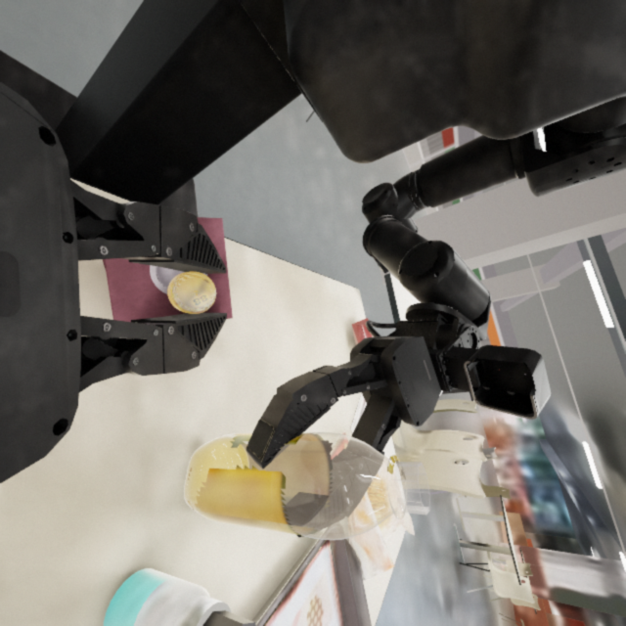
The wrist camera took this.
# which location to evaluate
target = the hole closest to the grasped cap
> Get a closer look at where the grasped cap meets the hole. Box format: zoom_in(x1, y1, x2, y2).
zoom_in(90, 210, 230, 350)
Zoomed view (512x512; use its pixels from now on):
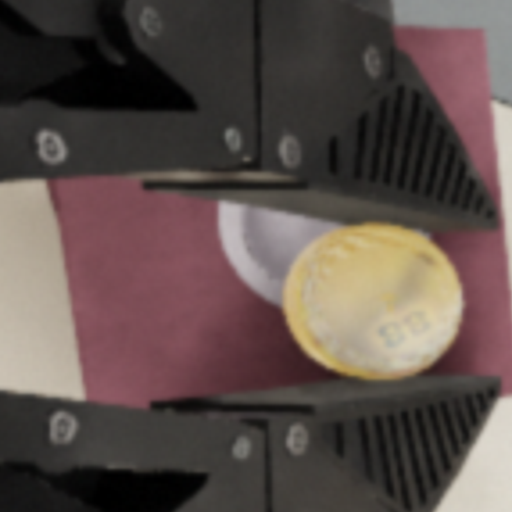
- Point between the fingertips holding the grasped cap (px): [435, 303]
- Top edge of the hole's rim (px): [325, 144]
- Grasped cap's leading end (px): [367, 301]
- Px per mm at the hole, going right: 5.2
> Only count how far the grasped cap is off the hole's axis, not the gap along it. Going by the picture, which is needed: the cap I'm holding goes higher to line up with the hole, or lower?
higher
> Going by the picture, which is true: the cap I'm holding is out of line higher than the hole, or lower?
lower
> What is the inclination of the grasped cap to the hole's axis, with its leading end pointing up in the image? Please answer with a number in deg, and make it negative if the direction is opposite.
0
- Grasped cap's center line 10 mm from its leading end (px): [377, 301]
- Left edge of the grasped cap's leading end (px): [283, 301]
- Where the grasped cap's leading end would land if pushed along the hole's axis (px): [365, 301]
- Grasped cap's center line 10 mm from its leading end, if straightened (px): [368, 301]
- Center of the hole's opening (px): [329, 223]
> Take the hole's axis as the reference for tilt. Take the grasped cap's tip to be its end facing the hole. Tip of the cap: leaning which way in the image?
Left
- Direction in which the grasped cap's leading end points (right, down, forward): [-0.57, -0.07, 0.82]
